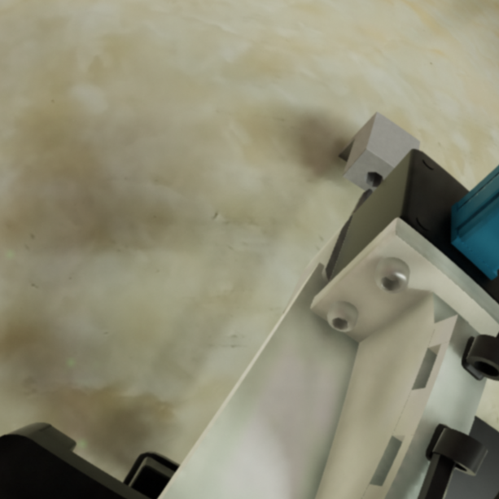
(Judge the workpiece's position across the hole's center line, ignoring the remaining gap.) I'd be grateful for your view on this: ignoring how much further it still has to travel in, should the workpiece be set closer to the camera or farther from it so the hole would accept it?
closer

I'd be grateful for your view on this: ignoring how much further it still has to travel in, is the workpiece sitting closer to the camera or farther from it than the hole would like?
farther

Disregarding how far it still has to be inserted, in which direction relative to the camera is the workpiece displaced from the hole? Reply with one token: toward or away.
away
